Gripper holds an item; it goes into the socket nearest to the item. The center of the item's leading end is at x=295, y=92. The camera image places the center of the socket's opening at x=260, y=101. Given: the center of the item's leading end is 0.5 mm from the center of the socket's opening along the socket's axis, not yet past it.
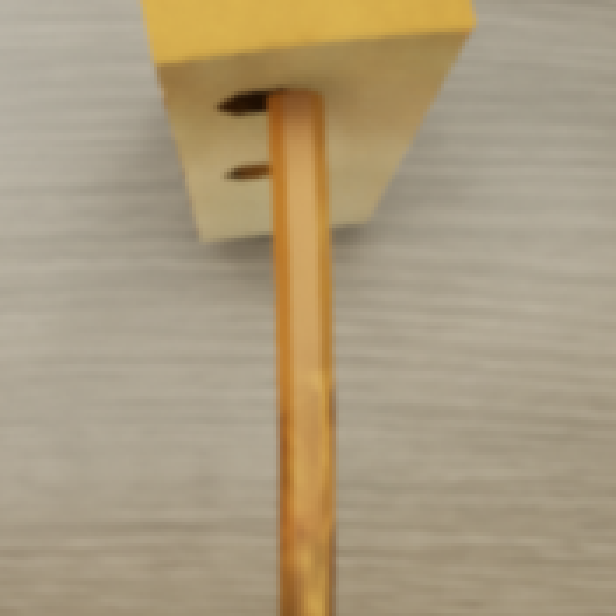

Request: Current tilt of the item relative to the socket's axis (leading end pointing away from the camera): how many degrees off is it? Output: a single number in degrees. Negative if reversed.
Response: -1
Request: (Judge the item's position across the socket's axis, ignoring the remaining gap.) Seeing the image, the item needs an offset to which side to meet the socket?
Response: The left
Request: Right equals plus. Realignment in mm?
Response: -4.8 mm
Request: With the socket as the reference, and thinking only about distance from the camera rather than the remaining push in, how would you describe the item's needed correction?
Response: Further from the camera
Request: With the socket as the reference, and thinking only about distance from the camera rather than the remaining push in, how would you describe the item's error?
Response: Closer to the camera than the target
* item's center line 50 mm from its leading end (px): x=307, y=468
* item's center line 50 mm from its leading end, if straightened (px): x=355, y=466
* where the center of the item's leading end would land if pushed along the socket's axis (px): x=294, y=89
